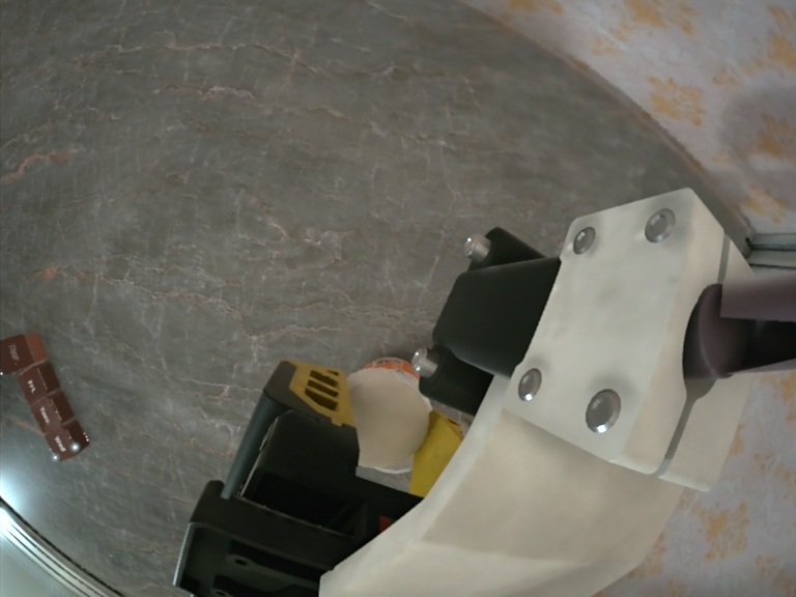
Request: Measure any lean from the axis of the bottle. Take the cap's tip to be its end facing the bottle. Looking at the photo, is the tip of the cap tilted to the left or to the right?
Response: To the left.

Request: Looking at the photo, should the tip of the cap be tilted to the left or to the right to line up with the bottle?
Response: To the right.

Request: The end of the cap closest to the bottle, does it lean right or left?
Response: It leans left.

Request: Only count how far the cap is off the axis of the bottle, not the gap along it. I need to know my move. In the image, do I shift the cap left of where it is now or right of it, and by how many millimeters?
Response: Right of it, 8.8 mm

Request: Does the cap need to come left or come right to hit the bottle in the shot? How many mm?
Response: Right, 8.8 mm

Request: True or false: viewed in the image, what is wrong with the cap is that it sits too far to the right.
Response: False

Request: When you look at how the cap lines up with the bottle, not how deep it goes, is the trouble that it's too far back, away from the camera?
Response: No

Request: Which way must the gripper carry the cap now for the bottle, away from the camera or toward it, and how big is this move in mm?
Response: Away from the camera, 21.7 mm.

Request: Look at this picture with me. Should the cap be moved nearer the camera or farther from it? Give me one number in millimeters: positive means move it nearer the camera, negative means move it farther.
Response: -21.7 mm
